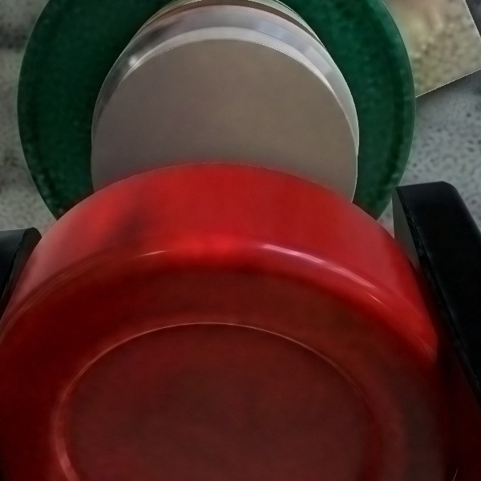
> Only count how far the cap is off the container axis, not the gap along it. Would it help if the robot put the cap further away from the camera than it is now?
No
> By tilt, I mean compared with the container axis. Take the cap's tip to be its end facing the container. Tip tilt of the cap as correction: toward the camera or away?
As correction, the tip should be tilted 12° away from the camera.
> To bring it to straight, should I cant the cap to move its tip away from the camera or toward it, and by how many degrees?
Tip away from the camera, 12°
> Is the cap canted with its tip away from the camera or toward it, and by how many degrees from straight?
Tip toward the camera, 12°
